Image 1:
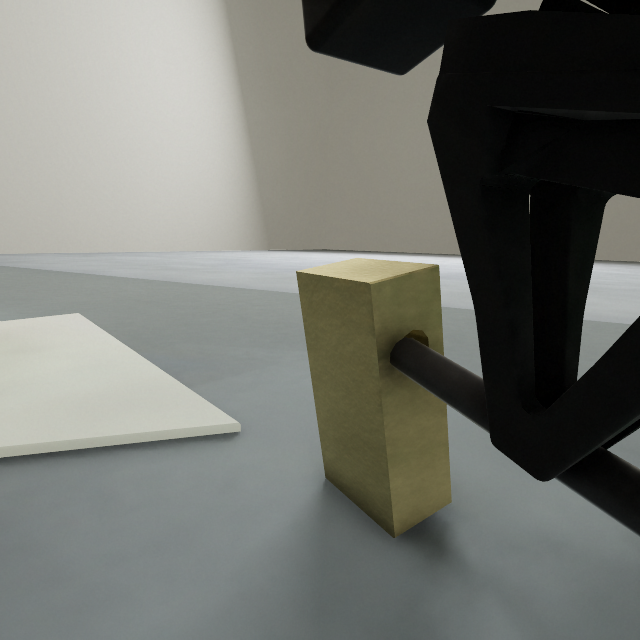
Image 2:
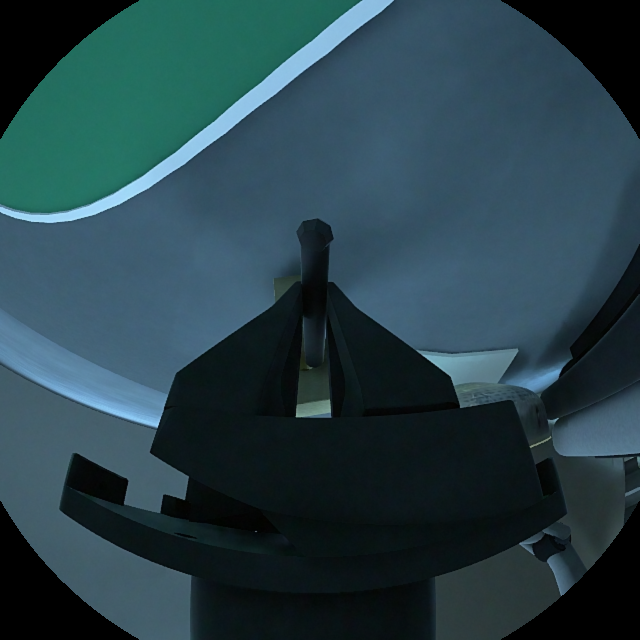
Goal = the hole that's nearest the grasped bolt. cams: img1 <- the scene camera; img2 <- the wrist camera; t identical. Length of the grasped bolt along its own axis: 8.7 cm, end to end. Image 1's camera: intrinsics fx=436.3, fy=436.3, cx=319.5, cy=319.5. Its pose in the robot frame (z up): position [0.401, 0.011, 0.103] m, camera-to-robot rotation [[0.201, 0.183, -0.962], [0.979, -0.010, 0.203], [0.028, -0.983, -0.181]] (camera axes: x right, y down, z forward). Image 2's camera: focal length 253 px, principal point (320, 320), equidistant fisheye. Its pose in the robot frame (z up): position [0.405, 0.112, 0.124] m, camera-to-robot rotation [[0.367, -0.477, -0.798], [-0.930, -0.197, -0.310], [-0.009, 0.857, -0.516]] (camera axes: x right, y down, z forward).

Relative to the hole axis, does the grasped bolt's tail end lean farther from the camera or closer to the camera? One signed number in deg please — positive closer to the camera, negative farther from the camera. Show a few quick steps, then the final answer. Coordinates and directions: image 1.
If it were straight, the grasped bolt would be seen about 45° from end-on
It's seen about 50° from end-on
Its tail end leans 50 - 45 = 5° farther from the camera, so its leading end points closer to the camera
=> -5

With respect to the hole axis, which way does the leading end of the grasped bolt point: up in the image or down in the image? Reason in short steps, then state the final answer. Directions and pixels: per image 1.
Leading end at (403, 353)
50 mm back along its center line: (549, 444)
If it were straight, that would be at (557, 405)
The difference has a component of 40.6 px down in the image
At about 4.46 px/mm, that's 40.6 / 4.46 = 9.1 mm
Its tail end leans asin(9.1 / 50) = 10° that way, so its leading end points up in the image
=> up

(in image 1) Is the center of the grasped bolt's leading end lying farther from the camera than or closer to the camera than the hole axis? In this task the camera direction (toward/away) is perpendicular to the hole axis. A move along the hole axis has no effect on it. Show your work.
Image 1: leading end at (403, 353), hole at (414, 348)
Image 2: leading end at (314, 359), hole at (303, 361)
Let g be the gap along the axis, d the offset away from image 1's camera, and s the offset downward in image 1
s ≈ 2.4 mm
In image 1 it looks -2.9 mm out along the axis: 0.72 g + 0.7 d - 0.01 s = -2.9
In image 2 it looks 6.1 mm across the axis (right is positive): -0.9 d + 0.43 s = 6.1
Solving: g = 1.5 mm, d = -5.6 mm
=> closer
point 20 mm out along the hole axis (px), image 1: (463, 364)
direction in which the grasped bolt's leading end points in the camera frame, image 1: [-0.52, -0.36, 0.78]
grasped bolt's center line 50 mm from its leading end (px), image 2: (314, 296)
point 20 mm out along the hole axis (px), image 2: (302, 346)
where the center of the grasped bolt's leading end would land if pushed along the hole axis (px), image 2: (314, 360)
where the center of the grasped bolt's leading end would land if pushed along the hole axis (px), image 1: (400, 351)
